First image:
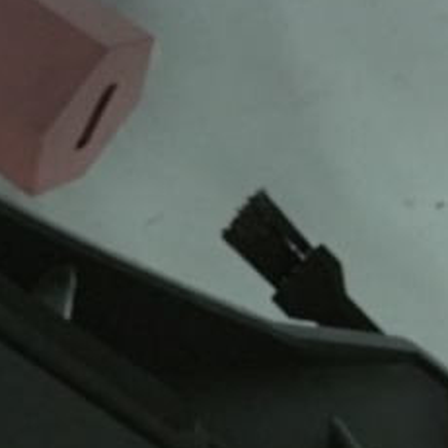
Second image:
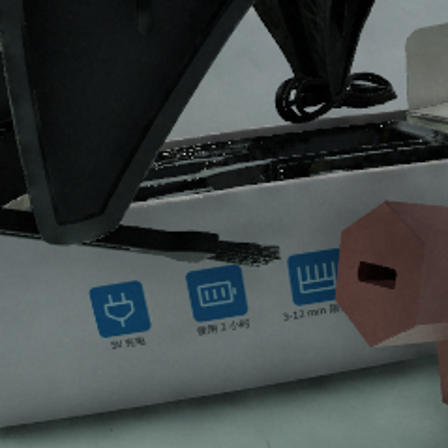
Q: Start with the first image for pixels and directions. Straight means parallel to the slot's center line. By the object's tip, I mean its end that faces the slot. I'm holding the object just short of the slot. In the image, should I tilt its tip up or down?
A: Down
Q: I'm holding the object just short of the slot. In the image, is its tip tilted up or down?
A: Up
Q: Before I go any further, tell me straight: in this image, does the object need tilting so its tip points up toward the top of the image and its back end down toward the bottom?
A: No
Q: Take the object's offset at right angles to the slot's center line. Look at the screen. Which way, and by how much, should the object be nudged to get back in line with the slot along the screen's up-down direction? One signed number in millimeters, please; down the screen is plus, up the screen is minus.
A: +0.7 mm
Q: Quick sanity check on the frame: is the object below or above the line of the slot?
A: Above
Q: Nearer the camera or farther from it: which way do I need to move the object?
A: Farther from it.
